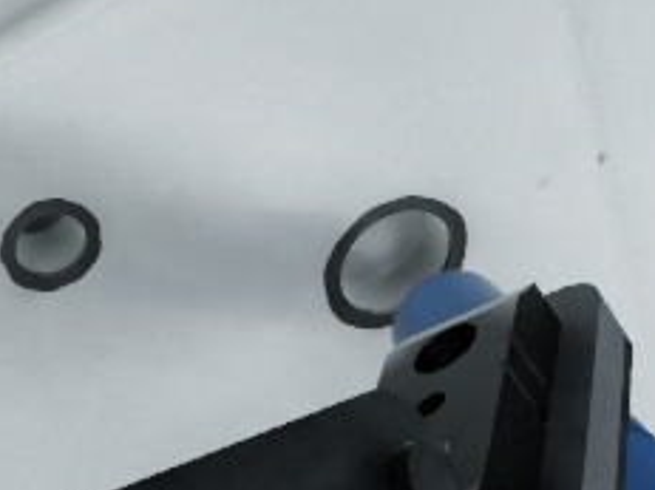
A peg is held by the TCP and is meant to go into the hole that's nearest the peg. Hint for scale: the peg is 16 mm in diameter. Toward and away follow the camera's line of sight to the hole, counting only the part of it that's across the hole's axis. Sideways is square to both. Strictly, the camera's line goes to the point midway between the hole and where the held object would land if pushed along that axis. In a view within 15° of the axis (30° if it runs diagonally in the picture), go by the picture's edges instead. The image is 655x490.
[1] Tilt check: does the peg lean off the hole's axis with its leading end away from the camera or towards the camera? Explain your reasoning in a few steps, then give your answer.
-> If it were straight, the peg would be seen about 48° from end-on
It's seen about 26° from end-on
Its tail end leans 48 - 26 = 22° towards the camera, so its leading end points away from the camera
So: away
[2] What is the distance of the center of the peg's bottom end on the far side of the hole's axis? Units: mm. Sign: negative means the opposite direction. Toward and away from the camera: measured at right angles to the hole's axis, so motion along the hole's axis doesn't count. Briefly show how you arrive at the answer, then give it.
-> Leading end at (450, 327), hole at (397, 263)
Gap along the axis ≈ 15.7 mm
Pushed straight in, it lands at (398, 262)
Its miss has a component of 0.2 px towards the camera
Scale that way ≈ 5.18 px/mm
Offset = 0.2 / 5.18 = 0.0 mm
So: 0.0
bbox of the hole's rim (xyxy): [340, 210, 451, 313]
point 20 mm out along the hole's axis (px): (465, 349)
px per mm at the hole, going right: 7.2
